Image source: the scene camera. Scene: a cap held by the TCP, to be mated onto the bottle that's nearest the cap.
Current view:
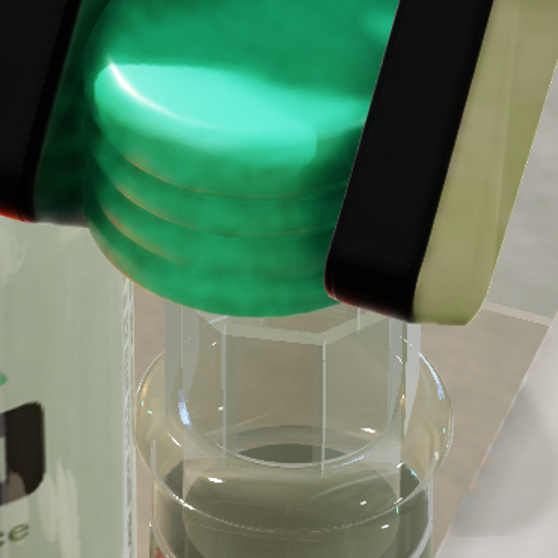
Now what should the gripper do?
Swing the cap's top 2 deg away from the viewer, pivoting on its lower end. Shift the cap 0.003 m to the right and 0.010 m away from the viewer. Then push it straight on.
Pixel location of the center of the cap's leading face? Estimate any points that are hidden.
x=256, y=212
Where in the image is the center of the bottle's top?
x=293, y=263
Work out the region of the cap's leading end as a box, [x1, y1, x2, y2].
[83, 104, 428, 325]
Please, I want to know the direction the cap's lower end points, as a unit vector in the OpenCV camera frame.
[0.02, 0.74, 0.67]
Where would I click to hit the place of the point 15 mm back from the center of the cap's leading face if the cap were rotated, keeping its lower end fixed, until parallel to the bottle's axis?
x=256, y=50
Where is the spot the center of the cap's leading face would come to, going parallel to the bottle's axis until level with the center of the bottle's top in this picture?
x=255, y=346
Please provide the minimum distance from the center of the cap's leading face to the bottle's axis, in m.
0.011 m
